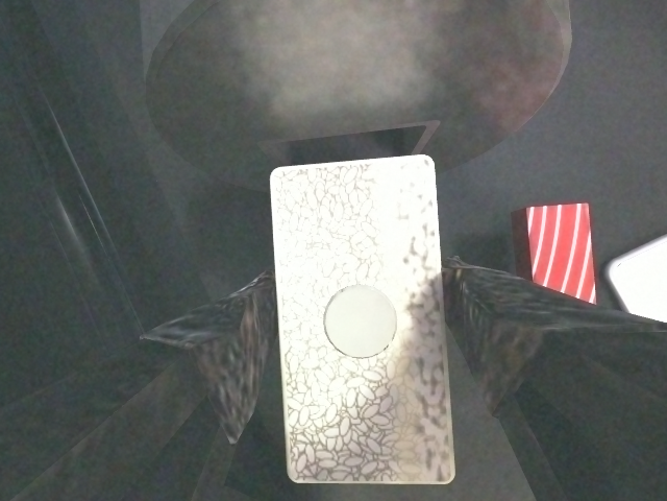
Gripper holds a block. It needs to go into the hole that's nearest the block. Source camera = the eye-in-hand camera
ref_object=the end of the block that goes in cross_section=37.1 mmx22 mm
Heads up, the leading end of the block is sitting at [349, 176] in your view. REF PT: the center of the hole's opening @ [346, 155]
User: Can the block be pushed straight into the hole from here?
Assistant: Not yet. Move the block 6 mm away from the camera. Then slide it straight in.
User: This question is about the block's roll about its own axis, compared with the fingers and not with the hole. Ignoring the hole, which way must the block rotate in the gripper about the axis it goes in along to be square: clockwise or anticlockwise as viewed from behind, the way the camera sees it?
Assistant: anticlockwise
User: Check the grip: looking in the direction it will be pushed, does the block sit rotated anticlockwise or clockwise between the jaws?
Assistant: It sits rotated clockwise between the jaws.
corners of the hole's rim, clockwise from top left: [267, 143], [428, 124], [404, 164], [292, 176]
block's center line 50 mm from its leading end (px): [361, 363]
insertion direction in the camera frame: [-0.08, -1.00, 0.02]
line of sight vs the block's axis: 71°
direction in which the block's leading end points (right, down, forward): [-0.06, -1.00, 0.02]
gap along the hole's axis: 8 mm
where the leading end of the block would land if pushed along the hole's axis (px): [346, 145]
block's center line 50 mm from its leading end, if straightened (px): [363, 362]
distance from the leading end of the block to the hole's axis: 6 mm
